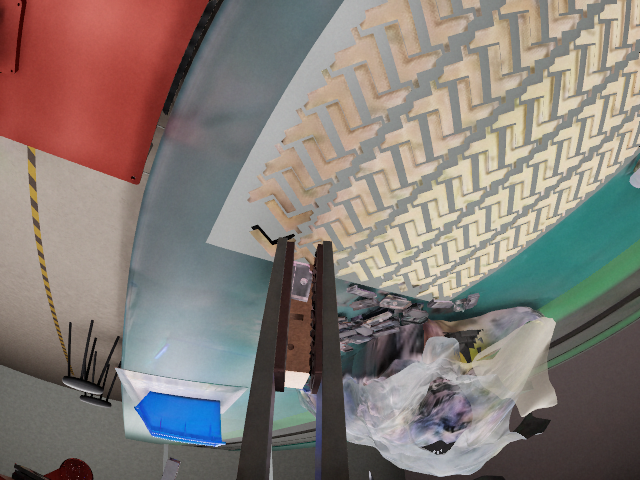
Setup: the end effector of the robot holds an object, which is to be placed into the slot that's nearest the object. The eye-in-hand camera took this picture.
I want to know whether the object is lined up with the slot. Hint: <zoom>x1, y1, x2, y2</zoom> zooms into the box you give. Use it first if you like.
<zoom>250, 240, 350, 340</zoom>
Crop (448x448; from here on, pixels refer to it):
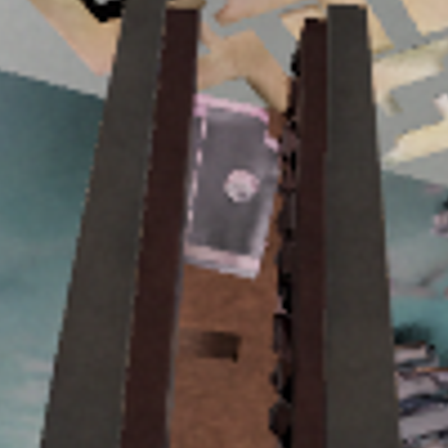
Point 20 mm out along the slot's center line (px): (215, 255)
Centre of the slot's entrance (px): (195, 342)
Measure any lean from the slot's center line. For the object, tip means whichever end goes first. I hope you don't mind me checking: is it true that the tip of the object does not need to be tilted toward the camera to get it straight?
Yes
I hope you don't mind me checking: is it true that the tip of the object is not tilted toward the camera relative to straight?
No
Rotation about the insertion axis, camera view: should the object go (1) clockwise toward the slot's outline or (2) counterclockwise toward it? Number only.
2
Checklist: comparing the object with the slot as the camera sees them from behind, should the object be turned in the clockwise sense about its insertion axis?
No
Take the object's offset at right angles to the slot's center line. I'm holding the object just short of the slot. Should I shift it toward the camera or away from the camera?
I should shift it toward the camera.
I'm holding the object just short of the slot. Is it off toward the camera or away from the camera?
It's off away from the camera.
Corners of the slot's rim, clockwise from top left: (153, 322), (240, 334), (238, 361), (150, 350)
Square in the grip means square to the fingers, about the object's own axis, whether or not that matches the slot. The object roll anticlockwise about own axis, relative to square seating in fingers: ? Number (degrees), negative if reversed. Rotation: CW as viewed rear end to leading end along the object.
-8
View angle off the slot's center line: 26 degrees
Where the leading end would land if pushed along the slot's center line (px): (201, 325)
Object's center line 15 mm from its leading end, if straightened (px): (233, 183)
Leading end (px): (215, 260)
